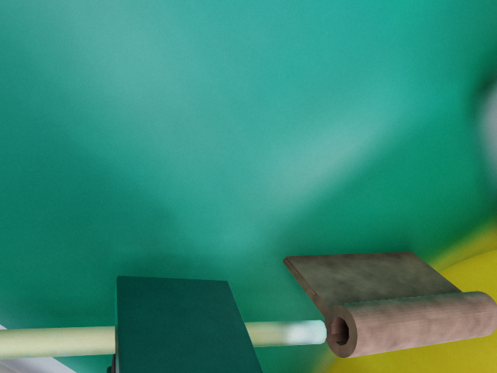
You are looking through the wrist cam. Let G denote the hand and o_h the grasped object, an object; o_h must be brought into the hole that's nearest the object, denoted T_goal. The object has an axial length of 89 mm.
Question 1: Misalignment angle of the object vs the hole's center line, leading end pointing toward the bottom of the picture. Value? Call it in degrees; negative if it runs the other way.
4
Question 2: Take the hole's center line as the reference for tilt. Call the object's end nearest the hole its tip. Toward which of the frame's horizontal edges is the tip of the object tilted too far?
Toward the bottom edge
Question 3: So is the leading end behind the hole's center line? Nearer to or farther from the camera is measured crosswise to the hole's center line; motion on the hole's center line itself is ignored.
yes
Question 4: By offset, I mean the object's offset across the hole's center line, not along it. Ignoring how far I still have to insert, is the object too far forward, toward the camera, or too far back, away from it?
It's too far back.
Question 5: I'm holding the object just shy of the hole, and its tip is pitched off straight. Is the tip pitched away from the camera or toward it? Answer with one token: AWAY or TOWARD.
TOWARD
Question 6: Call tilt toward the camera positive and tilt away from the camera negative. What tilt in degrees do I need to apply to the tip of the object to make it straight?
-5°
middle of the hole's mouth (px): (339, 331)
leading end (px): (320, 331)
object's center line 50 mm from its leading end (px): (93, 340)
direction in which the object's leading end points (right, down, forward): [0.94, 0.03, 0.34]
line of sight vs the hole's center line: 53 degrees
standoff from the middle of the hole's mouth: 1.6 mm
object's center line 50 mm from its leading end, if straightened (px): (96, 359)
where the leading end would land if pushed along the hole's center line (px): (326, 331)
